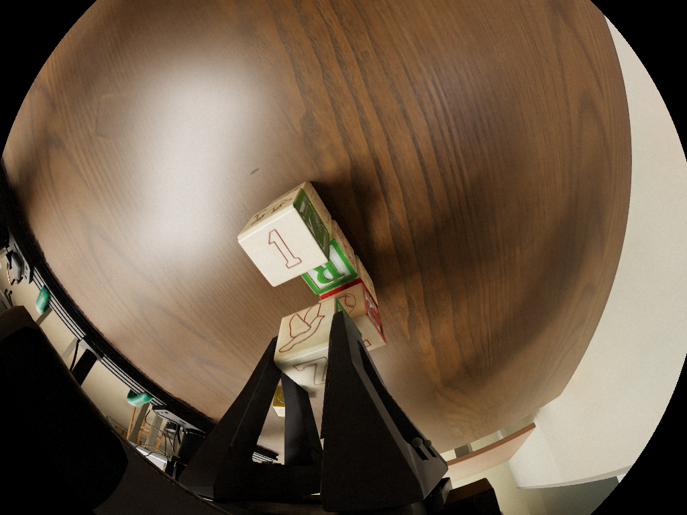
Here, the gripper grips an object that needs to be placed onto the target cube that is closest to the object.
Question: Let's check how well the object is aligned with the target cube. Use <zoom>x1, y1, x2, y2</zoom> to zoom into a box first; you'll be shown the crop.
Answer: <zoom>220, 200, 450, 430</zoom>
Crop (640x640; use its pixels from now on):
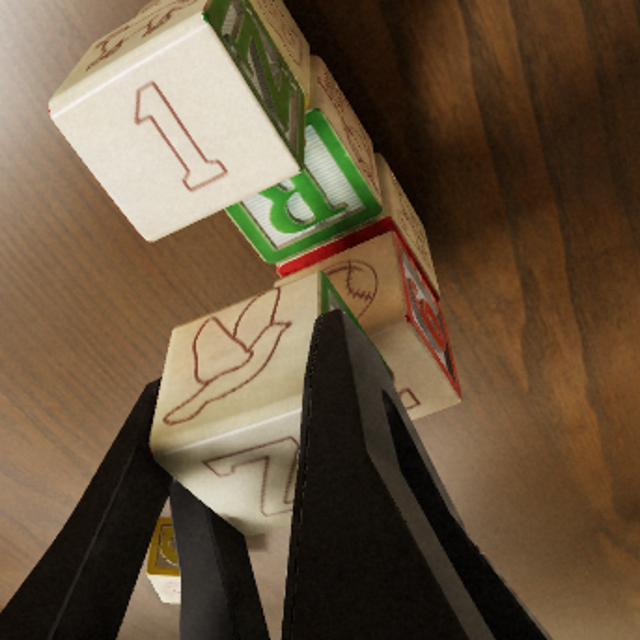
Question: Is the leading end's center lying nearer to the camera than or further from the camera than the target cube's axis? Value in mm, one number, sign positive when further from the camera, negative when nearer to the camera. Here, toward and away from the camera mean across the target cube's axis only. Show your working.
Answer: Leading end at (285, 347), target cube at (291, 193)
Gap along the axis ≈ 31.4 mm
Pushed straight on, it lands at (288, 245)
Its miss has a component of 52.4 px further from the camera
Scale that way ≈ 3.8 px/mm
Offset = 52.4 / 3.8 = 13.8 mm
So: 13.8
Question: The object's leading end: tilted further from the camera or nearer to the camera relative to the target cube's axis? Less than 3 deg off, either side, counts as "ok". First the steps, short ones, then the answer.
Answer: If it were straight, the object would be seen about 46° from end-on
It's seen about 46° from end-on
Its rear end leans 46 - 46 = 0°
So: ok
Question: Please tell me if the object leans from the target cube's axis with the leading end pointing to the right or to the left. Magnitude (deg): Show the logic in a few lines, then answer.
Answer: Leading end at (285, 347)
20 mm back along its center line: (282, 433)
If it were straight, that would be at (283, 433)
The difference has a component of 1.3 px to the left
At about 6.12 px/mm, that's 1.3 / 6.12 = 0.2 mm
Its rear end leans asin(0.2 / 20) = 1° that way, so its leading end points to the right
So: 1 deg right
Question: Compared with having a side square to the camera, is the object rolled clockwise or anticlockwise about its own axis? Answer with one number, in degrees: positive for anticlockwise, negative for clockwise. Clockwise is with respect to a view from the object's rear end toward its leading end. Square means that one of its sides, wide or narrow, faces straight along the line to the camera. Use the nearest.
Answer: 31
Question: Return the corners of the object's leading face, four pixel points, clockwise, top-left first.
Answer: (173, 322), (320, 263), (391, 368), (257, 414)
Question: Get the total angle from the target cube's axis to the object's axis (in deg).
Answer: 1
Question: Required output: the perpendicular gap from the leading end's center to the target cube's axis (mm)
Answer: 13.8
